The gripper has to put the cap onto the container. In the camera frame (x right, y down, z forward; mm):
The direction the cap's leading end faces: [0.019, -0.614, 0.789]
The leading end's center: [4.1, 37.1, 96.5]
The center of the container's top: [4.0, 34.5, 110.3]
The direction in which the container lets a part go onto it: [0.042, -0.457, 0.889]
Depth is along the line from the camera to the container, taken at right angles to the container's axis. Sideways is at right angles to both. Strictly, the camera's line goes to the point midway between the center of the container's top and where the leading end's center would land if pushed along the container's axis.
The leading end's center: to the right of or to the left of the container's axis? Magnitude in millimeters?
Right, 1 mm
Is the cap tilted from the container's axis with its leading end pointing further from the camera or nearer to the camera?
Nearer
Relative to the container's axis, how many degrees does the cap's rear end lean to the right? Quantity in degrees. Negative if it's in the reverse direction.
+1
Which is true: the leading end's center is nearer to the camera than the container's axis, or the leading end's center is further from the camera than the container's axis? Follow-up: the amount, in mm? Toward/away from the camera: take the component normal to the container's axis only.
Nearer, 4 mm
